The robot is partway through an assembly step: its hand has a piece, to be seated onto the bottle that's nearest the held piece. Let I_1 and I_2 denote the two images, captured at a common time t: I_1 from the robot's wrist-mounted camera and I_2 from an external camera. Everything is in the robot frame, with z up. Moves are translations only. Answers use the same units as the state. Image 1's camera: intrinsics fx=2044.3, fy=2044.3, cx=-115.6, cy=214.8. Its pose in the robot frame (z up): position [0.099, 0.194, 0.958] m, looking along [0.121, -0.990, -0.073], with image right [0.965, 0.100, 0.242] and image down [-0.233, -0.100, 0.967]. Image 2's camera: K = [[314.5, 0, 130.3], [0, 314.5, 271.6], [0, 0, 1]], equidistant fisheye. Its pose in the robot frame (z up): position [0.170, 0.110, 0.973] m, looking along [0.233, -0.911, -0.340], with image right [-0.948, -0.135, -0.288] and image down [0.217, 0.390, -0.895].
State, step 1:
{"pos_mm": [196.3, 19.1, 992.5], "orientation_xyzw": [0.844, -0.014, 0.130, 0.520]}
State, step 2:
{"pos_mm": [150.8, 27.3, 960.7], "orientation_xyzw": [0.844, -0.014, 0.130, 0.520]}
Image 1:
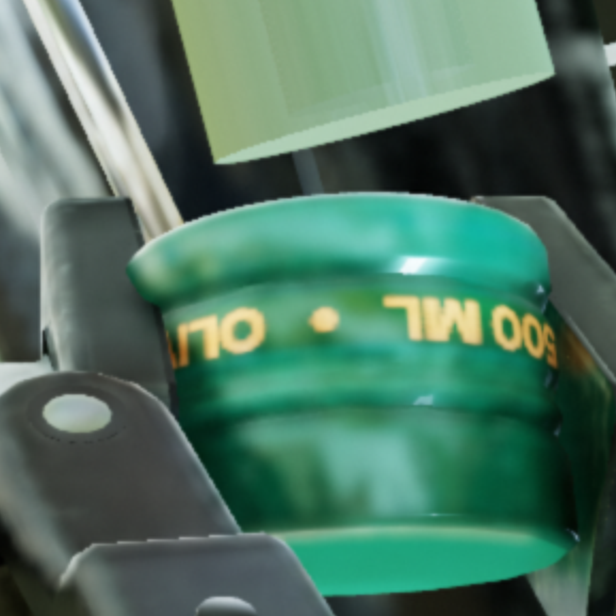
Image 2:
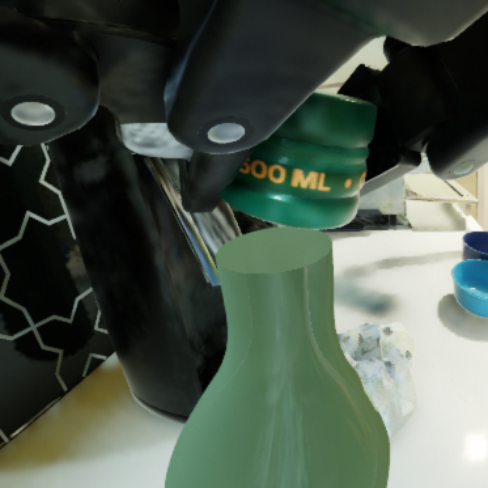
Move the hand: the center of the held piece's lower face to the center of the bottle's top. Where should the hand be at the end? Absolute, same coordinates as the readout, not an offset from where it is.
[156.2, 30.9, 951.8]
